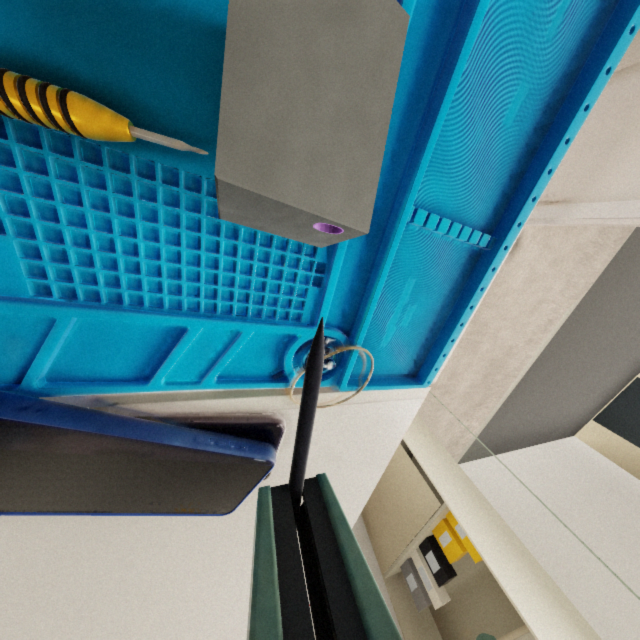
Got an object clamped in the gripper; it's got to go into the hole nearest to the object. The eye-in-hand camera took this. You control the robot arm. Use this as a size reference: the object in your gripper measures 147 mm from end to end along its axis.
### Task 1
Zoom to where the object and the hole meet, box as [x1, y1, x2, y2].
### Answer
[210, 200, 430, 420]
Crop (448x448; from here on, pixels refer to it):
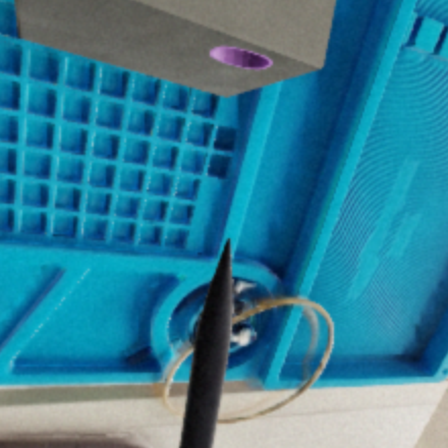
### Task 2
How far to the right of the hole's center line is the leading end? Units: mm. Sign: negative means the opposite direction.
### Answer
2.8
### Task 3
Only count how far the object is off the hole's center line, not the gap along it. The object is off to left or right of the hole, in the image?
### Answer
Right
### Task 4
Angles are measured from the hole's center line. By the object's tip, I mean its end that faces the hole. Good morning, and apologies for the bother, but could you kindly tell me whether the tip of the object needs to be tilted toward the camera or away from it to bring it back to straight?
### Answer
Away
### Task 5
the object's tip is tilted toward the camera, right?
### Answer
yes
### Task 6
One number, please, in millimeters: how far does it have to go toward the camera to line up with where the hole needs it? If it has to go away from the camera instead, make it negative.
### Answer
+1.7 mm
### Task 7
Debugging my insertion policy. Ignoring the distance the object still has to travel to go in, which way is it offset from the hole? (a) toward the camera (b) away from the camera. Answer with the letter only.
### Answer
b
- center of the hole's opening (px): (241, 58)
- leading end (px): (229, 238)
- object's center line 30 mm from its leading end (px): (204, 396)
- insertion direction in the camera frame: [0.16, -0.98, -0.14]
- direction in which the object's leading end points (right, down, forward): [0.15, -0.97, -0.21]
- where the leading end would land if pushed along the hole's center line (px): (258, 65)
